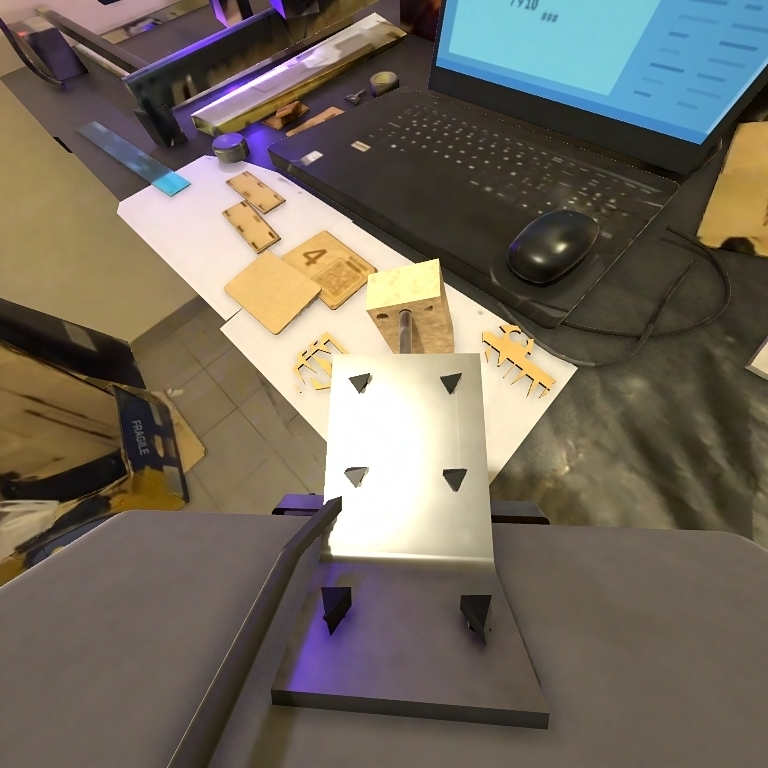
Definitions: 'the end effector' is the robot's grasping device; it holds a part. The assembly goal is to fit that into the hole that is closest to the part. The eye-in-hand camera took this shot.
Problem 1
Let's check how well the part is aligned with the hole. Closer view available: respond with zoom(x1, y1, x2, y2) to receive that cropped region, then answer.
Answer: zoom(350, 270, 450, 370)
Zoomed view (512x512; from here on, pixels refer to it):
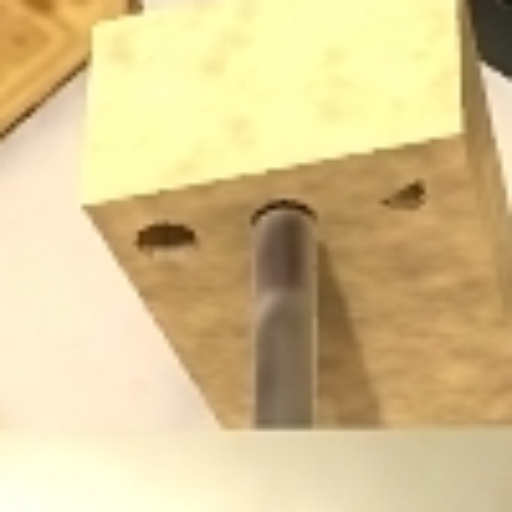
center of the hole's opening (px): (285, 221)
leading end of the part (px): (284, 229)
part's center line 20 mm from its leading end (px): (284, 345)
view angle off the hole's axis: 53 deg
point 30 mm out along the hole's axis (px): (282, 414)
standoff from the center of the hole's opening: 2.7 mm
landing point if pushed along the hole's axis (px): (284, 212)
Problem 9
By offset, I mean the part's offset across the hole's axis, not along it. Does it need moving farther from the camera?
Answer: Yes.
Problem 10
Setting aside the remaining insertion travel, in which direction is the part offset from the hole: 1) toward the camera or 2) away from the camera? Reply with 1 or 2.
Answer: 1
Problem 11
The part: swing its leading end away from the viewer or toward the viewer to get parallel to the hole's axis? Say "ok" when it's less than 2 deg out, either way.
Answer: toward
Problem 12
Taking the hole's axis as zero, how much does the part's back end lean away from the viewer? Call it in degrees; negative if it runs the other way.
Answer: -7
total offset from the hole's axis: 1.9 mm
